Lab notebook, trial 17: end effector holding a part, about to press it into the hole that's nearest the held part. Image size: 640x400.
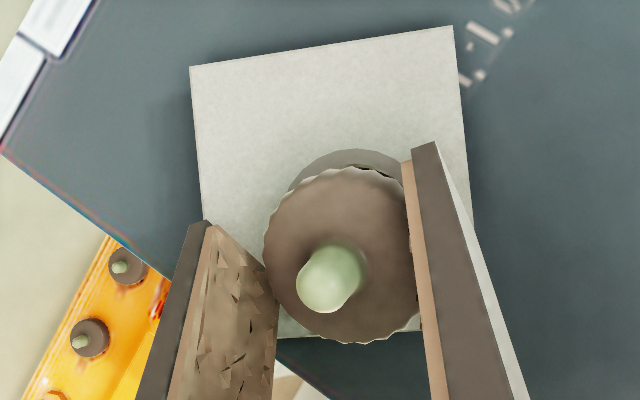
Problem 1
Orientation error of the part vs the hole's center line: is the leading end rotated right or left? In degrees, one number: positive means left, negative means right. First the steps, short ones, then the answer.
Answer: Leading end at [353, 249]
20 mm back along its center line: [324, 283]
If it were straight, that would be at [342, 261]
The difference has a component of 18.4 px left
At about 5.77 px/mm, that's 18.4 / 5.77 = 3.2 mm
Its rear end leans asin(3.2 / 20) = 9° that way, so its leading end points right
Final answer: -9

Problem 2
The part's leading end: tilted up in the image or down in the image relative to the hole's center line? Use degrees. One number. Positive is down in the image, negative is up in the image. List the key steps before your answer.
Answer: Leading end at [353, 249]
20 mm back along its center line: [324, 283]
If it were straight, that would be at [342, 261]
The difference has a component of 23.1 px down in the image
At about 5.82 px/mm, that's 23.1 / 5.82 = 4.0 mm
Its rear end leans asin(4.0 / 20) = 12° that way, so its leading end points up in the image
Final answer: -12

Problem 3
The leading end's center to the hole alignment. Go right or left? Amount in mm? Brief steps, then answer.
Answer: Leading end at [353, 249], hole at [354, 225]
Gap along the axis ≈ 38.5 mm
Pushed straight in, it lands at [365, 235]
Its miss has a component of 11.2 px right
Scale that way ≈ 3.38 px/mm
Offset = 11.2 / 3.38 = 3.3 mm
Final answer: left, 3.3 mm

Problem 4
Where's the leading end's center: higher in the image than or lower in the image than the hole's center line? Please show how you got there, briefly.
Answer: Leading end at [353, 249], hole at [354, 225]
Gap along the axis ≈ 38.5 mm
Pushed straight in, it lands at [365, 235]
Its miss has a component of 10.4 px down in the image
Scale that way ≈ 3.38 px/mm
Offset = 10.4 / 3.38 = 3.1 mm
Final answer: lower
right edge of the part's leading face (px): [440, 255]
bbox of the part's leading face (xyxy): [276, 165, 440, 327]
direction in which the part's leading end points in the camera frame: [0.31, -0.20, 0.93]
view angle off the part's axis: 23 degrees
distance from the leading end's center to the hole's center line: 4.5 mm
